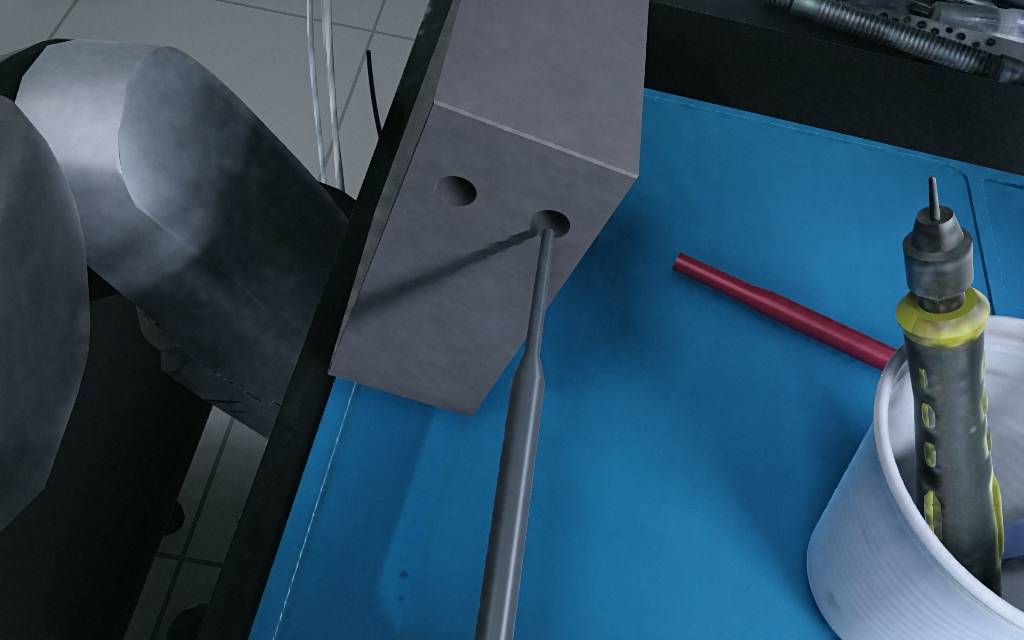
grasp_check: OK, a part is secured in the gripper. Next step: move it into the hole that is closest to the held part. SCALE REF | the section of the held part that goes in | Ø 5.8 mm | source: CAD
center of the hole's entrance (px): (549, 224)
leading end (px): (548, 232)
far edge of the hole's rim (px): (547, 238)
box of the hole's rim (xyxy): [529, 209, 570, 238]
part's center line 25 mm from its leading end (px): (533, 341)
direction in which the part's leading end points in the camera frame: [0.13, -0.83, 0.54]
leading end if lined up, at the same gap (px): (548, 231)
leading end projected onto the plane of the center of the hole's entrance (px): (549, 225)
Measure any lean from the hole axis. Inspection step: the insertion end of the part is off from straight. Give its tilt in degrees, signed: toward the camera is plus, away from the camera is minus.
4°
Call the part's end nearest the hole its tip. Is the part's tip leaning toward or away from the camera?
It's leaning toward the camera.
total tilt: 4 degrees
